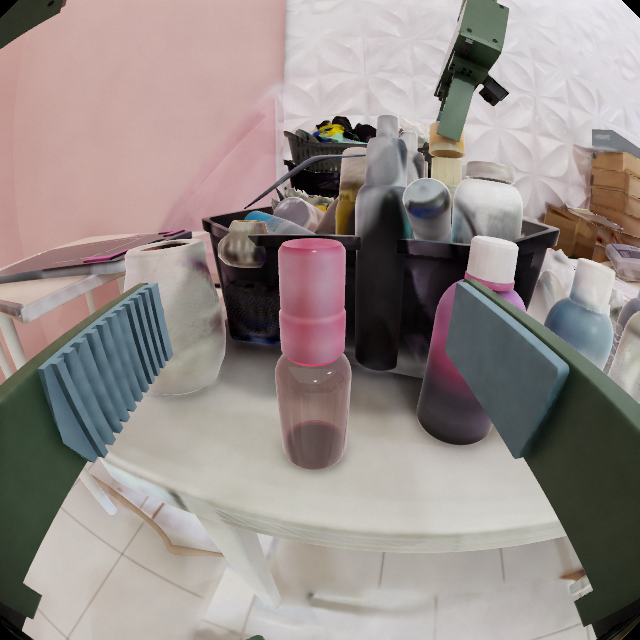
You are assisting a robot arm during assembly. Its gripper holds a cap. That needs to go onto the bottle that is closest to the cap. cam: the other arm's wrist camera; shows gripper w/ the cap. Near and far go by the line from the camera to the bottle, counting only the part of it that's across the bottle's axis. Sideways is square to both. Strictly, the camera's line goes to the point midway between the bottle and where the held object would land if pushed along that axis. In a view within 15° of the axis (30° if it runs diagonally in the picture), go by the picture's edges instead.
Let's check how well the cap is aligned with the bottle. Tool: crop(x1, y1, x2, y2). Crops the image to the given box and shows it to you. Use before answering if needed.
crop(410, 90, 510, 190)
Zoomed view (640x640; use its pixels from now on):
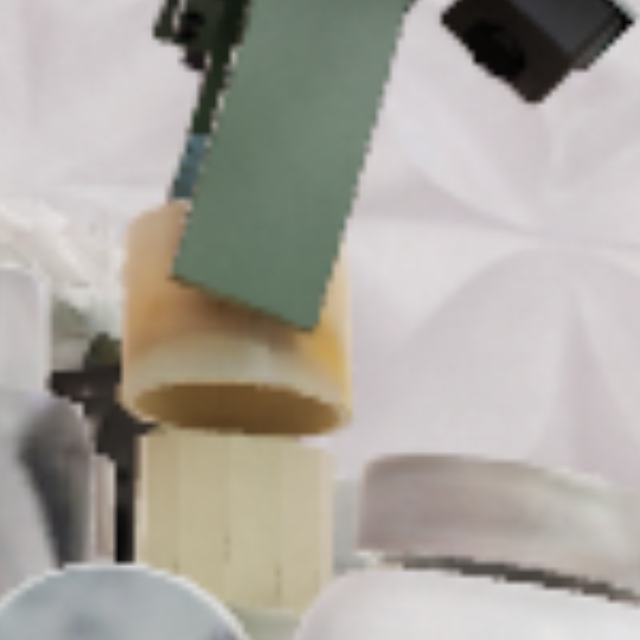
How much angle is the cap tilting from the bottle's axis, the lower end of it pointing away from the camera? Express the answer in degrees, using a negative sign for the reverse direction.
-7
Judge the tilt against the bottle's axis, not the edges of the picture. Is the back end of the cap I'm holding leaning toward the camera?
No.
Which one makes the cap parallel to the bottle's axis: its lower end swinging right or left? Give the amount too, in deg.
Left, 1°
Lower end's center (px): (237, 411)
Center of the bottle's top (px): (237, 445)
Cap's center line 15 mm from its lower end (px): (237, 328)
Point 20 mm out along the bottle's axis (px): (239, 334)
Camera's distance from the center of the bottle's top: 35.1 cm
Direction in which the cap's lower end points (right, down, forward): [-0.03, 0.95, 0.30]
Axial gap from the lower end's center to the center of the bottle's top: 5.4 mm
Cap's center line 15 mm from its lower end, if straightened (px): (238, 326)
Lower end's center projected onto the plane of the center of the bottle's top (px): (236, 441)
